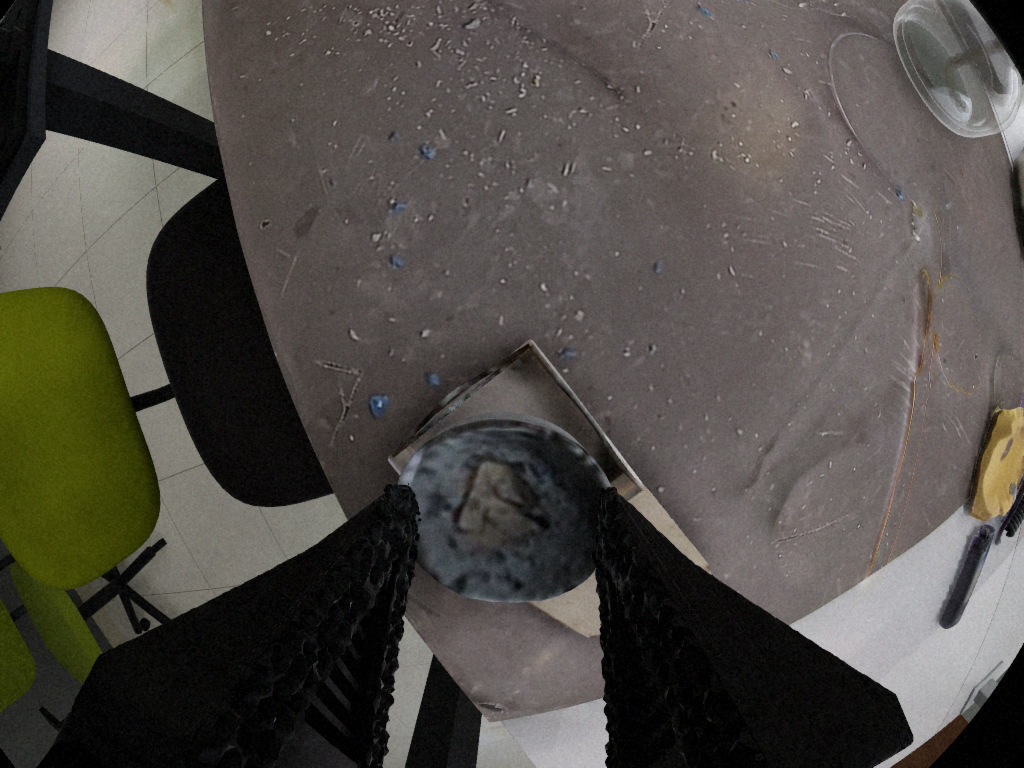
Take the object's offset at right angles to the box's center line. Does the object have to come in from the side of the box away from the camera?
Yes

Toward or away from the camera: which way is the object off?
Away from the camera

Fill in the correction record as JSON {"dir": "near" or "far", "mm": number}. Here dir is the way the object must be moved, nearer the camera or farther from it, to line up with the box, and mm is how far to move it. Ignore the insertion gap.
{"dir": "near", "mm": 2.6}

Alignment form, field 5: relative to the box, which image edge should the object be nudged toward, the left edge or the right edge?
Right edge

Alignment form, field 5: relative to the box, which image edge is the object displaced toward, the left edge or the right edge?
Left edge

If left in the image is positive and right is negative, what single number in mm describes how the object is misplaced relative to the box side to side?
+2.8 mm
